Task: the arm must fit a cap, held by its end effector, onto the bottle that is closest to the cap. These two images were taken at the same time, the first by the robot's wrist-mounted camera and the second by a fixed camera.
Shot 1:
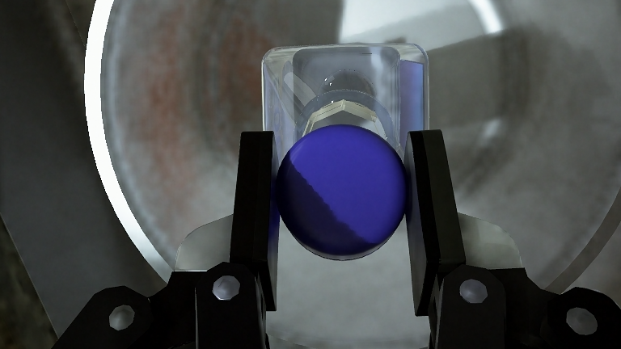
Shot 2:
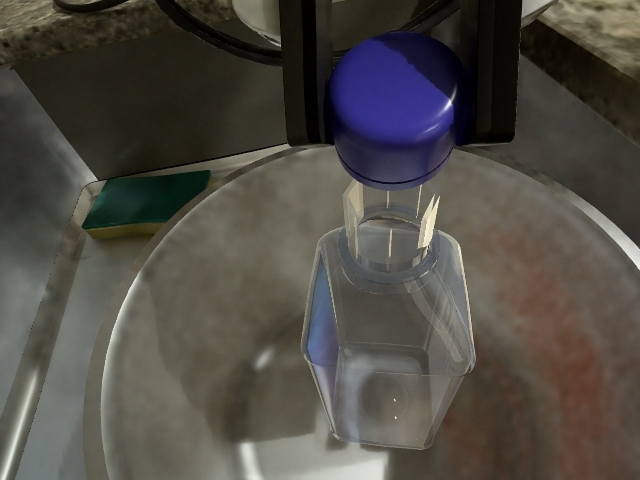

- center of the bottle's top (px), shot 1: (343, 152)
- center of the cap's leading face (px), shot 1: (341, 200)
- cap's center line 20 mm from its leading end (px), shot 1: (341, 187)
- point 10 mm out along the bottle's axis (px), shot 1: (342, 158)
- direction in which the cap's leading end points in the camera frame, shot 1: [0.05, 0.18, 0.98]
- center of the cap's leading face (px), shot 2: (393, 137)
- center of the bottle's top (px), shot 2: (390, 194)
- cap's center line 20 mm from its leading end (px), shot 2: (394, 87)
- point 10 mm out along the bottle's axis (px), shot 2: (391, 166)
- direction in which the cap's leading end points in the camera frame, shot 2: [0.17, 0.29, 0.94]
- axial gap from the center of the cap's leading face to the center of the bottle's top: 11 mm
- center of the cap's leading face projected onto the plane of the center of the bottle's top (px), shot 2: (391, 169)
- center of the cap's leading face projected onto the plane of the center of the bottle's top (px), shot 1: (342, 190)
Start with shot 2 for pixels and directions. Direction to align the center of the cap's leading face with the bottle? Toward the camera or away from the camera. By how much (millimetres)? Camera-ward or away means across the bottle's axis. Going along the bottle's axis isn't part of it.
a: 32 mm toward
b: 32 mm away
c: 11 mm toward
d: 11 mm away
c
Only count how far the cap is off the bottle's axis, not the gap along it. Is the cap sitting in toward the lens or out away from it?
out
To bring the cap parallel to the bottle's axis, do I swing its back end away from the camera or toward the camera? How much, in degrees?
away, 23 degrees
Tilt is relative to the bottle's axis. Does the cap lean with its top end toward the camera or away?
toward
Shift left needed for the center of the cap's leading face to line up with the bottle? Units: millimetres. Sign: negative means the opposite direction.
0
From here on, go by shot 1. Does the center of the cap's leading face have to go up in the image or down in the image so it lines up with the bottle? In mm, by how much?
up, 11 mm
